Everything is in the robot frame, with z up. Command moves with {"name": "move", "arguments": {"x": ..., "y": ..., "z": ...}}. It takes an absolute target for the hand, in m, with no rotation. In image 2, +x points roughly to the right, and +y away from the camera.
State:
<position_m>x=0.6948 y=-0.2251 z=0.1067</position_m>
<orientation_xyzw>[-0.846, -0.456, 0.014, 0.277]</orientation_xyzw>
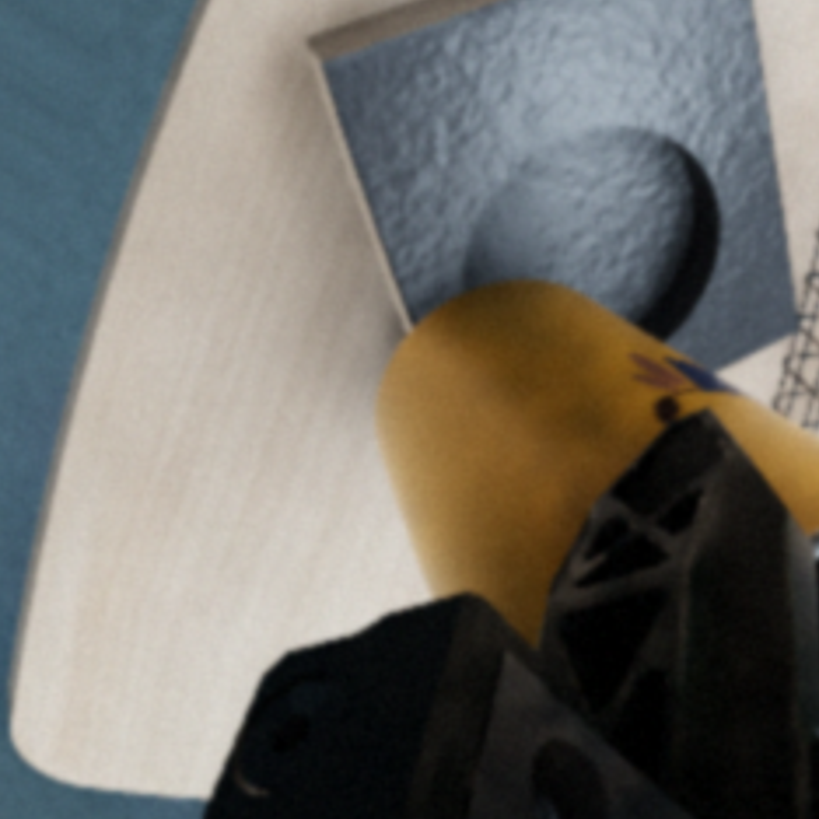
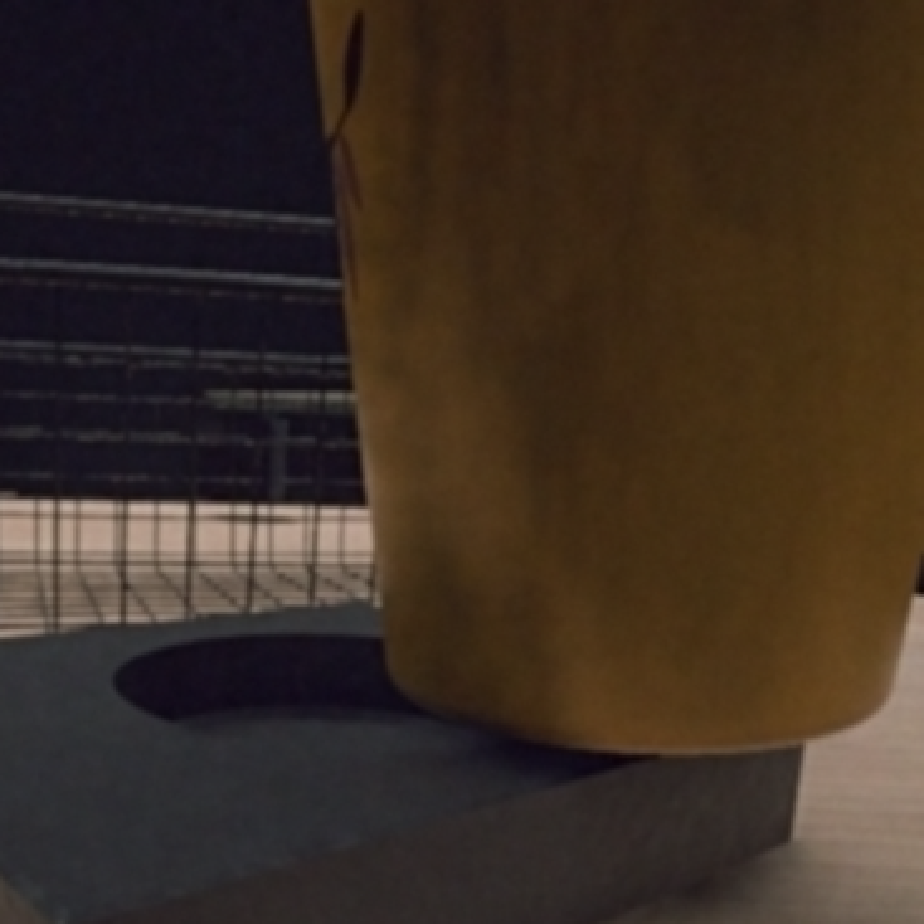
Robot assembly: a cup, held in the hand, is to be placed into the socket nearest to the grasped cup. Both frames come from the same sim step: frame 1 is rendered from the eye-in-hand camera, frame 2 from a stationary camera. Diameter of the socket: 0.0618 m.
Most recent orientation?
[-0.846, -0.456, 0.014, 0.277]
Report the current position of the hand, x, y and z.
x=0.6948 y=-0.2251 z=0.1067
